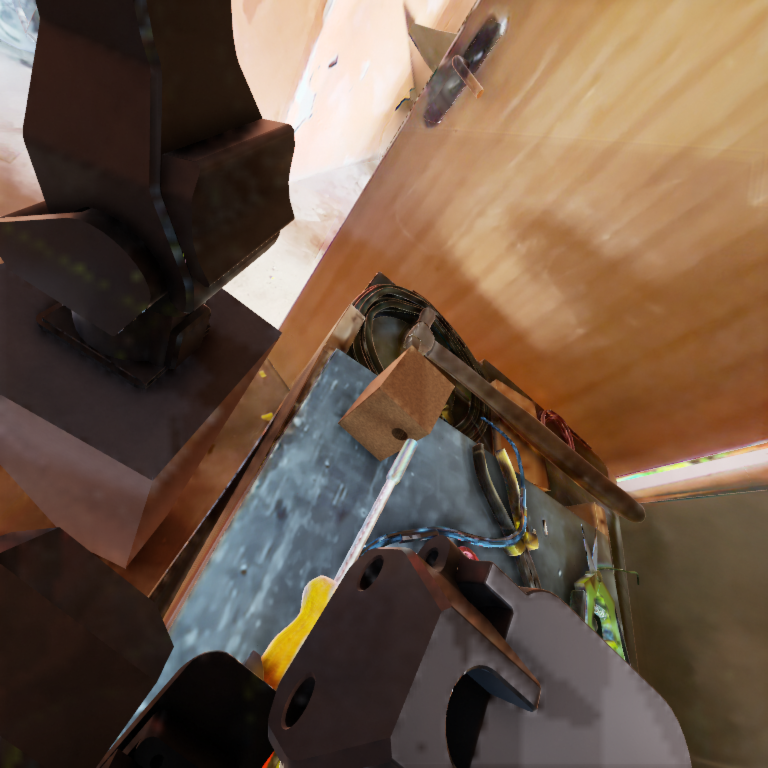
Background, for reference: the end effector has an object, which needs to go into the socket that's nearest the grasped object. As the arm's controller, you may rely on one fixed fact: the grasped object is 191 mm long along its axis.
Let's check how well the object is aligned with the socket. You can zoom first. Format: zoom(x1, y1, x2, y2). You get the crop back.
zoom(370, 380, 470, 480)
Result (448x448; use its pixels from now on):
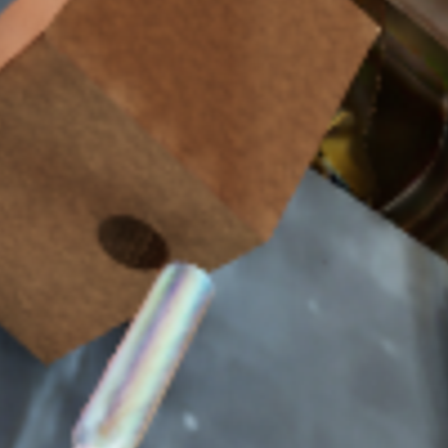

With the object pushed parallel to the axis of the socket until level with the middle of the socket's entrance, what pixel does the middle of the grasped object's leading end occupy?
[206, 248]

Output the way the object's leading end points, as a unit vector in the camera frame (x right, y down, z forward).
[0.44, -0.58, 0.68]

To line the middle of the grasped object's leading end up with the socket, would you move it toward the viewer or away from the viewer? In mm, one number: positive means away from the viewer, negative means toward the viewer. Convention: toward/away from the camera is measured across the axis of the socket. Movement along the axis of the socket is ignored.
+8.5

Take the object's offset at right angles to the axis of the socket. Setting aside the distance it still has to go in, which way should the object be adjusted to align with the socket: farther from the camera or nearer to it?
Farther

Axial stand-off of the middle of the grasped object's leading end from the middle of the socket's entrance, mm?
7.1 mm

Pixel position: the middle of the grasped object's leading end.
[188, 280]

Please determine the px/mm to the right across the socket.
6.4

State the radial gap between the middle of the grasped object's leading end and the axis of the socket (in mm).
13.3
